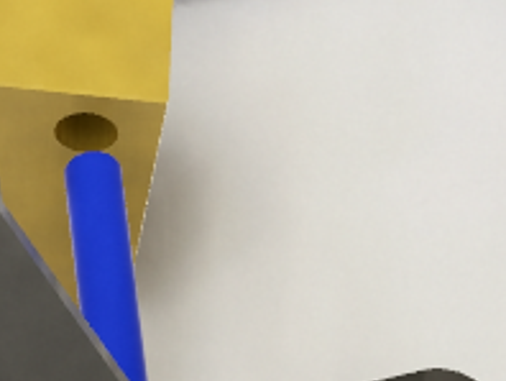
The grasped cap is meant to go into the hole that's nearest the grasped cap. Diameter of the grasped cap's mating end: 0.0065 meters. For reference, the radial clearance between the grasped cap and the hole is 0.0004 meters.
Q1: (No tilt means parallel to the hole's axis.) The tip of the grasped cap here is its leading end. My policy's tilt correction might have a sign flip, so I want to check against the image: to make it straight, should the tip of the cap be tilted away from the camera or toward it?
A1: The tip should be tilted toward the camera.
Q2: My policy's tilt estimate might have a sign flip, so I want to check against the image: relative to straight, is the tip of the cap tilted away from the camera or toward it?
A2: The tip is tilted away from the camera.
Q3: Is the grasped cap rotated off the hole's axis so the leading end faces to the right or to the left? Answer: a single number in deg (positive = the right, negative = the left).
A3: -8
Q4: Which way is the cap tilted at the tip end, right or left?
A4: Left
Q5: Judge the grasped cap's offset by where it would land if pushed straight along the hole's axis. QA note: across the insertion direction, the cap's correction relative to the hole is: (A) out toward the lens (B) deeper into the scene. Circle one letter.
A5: B
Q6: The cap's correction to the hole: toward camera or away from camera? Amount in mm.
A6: Away from camera, 1 mm.
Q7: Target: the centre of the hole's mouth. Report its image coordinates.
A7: [86, 132]
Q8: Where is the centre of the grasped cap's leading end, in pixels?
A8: [92, 168]
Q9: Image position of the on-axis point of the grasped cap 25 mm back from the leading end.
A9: [113, 342]
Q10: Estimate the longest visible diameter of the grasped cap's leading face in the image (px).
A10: 57 px
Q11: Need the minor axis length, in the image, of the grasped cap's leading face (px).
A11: 36 px
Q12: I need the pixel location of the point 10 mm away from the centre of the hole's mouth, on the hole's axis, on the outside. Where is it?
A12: [82, 201]
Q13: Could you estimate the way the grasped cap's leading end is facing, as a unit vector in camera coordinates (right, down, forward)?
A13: [-0.10, -0.76, 0.64]
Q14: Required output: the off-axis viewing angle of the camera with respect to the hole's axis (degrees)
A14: 52°
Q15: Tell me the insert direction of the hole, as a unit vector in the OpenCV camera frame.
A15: [0.04, -0.78, 0.62]
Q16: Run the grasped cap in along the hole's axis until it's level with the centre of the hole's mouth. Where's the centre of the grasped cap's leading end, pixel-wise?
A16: [94, 125]
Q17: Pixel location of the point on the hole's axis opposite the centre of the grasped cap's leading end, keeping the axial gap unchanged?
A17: [83, 175]
